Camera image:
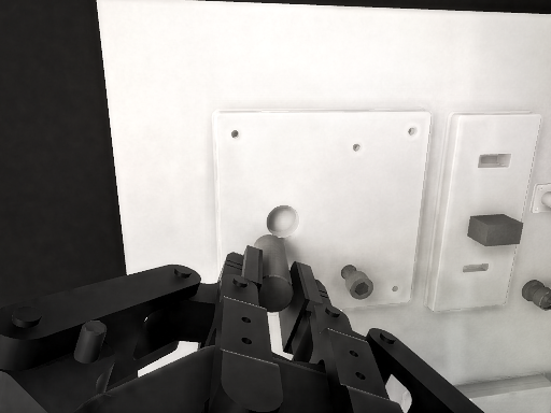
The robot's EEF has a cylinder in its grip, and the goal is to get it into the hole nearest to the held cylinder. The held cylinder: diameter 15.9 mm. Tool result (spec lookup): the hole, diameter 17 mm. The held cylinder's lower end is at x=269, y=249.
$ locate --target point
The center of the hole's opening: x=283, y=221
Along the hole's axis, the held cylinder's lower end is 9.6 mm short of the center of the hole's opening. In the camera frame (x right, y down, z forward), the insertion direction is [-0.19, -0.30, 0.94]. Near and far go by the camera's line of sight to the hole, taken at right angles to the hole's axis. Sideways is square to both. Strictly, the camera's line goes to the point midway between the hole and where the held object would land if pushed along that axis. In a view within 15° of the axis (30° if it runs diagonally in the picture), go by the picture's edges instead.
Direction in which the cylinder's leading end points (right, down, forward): [-0.04, -0.25, 0.97]
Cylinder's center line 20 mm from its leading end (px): x=270, y=264
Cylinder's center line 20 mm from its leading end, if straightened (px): x=276, y=266

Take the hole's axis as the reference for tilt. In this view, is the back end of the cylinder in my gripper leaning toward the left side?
Yes

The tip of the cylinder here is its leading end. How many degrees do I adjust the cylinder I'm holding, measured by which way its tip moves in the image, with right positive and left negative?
-6°
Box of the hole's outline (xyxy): [266, 205, 299, 237]

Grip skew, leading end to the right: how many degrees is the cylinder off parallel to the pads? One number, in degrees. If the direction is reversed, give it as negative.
0

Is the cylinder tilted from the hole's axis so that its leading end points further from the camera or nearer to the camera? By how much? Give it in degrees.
6° further

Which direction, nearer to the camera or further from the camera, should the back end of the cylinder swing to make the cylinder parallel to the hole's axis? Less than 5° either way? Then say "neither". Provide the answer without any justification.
Further
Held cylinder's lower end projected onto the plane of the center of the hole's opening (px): x=265, y=242

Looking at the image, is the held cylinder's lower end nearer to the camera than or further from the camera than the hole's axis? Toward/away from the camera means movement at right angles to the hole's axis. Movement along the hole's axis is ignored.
Further
